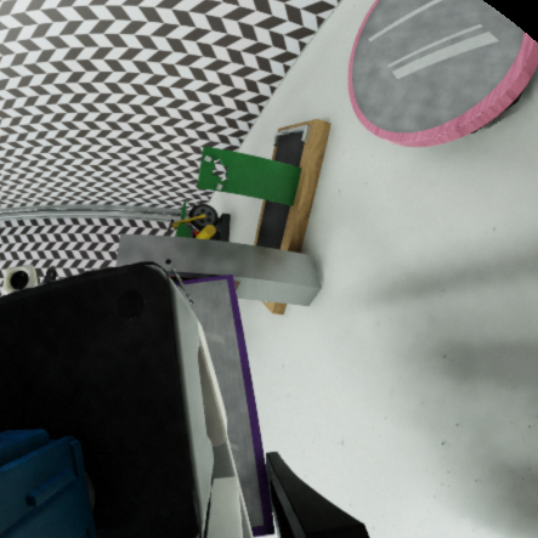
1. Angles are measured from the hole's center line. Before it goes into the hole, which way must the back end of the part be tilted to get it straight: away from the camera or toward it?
The back end must be tilted 6° away from the camera.
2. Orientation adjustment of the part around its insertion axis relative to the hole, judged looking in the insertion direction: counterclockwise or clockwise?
clockwise
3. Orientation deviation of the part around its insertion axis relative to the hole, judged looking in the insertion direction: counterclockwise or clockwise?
counterclockwise
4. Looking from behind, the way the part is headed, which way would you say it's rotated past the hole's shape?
Counterclockwise.
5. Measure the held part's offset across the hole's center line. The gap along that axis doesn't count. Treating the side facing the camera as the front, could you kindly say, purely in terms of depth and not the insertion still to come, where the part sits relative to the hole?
In front of it
